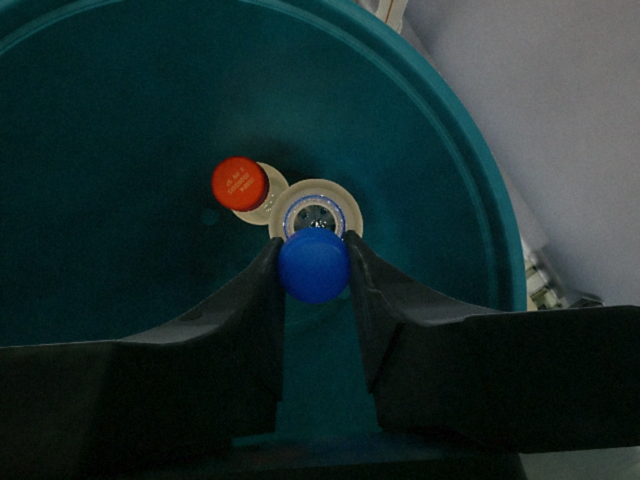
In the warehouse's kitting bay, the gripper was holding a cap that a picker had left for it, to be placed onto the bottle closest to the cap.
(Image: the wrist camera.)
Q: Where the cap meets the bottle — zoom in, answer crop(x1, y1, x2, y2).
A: crop(210, 150, 420, 360)
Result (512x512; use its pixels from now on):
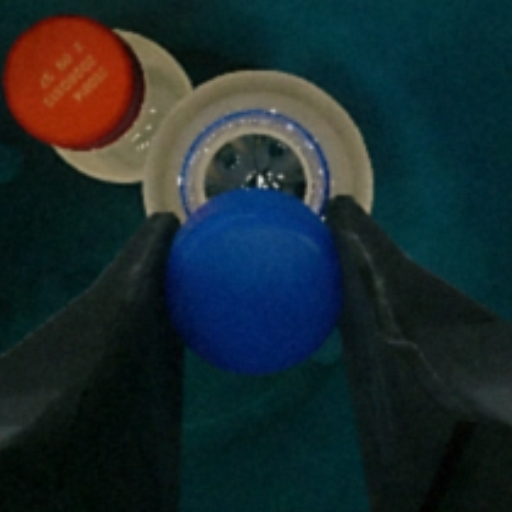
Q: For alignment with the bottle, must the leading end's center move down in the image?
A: No
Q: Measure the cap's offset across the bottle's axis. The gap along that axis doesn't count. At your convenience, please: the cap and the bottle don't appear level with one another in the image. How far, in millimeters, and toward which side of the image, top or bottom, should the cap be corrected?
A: Toward the top, 15.4 mm
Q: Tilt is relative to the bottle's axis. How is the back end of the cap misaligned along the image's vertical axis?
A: Tilted down
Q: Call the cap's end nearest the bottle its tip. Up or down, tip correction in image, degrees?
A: Down 13°
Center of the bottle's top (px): x=253, y=184
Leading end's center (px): x=253, y=270
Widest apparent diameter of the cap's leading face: 170 px
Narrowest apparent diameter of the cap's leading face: 160 px
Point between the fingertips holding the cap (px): x=249, y=195
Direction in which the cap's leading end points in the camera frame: [-0.04, -0.27, 0.96]
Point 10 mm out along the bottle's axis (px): x=252, y=183
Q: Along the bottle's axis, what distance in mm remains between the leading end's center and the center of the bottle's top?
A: Can't tell exactly from nearly end-on: roughly 0 to 13 mm. A side view would settle it.
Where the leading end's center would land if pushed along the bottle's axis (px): x=254, y=266
